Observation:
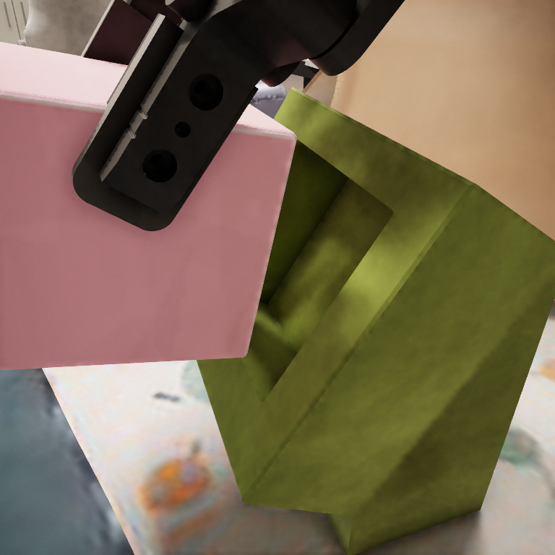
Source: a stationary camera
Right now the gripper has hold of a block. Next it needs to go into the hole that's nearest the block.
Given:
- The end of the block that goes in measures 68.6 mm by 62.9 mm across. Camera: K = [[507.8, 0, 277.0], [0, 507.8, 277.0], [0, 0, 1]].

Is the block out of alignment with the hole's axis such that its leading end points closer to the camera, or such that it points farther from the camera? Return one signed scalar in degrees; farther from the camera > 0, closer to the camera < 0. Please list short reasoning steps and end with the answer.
If it were straight, the block would be seen about 67° from end-on
It's seen about 70° from end-on
Its back end leans 70 - 67 = 3° farther from the camera, so its leading end points closer to the camera
Final answer: -3

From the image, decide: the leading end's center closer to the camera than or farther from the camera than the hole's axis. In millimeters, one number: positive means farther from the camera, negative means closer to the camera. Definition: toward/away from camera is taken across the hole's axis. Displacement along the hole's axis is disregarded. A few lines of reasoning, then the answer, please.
Leading end at (229, 207), hole at (279, 254)
Gap along the axis ≈ 20.4 mm
Pushed straight in, it lands at (282, 232)
Its miss has a component of 6.8 px farther from the camera
Scale that way ≈ 1.57 px/mm
Offset = 6.8 / 1.57 = 4.3 mm
Final answer: 4.3

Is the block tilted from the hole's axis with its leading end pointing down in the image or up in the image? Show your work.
Leading end at (229, 207)
50 mm back along its center line: (49, 195)
If it were straight, that would be at (64, 128)
The difference has a component of 67.4 px down in the image
At about 3.88 px/mm, that's 67.4 / 3.88 = 17.4 mm
Its back end leans asin(17.4 / 50) = 20° that way, so its leading end points up in the image
Final answer: Up

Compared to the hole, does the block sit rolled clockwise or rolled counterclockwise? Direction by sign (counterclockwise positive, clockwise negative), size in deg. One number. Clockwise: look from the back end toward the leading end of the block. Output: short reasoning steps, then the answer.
Across its leading end, its midline runs from (213, 296) to (249, 101)
Matched to the hole, that would run from (212, 295) to (249, 102)
So it's rolled about 1° counterclockwise
Final answer: 1

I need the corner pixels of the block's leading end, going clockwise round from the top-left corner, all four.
(214, 79), (300, 134), (247, 359), (188, 250)

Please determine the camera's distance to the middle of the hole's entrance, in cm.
16.2 cm

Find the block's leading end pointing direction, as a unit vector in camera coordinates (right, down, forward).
[0.90, 0.00, 0.44]

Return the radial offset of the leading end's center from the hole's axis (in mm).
8.1
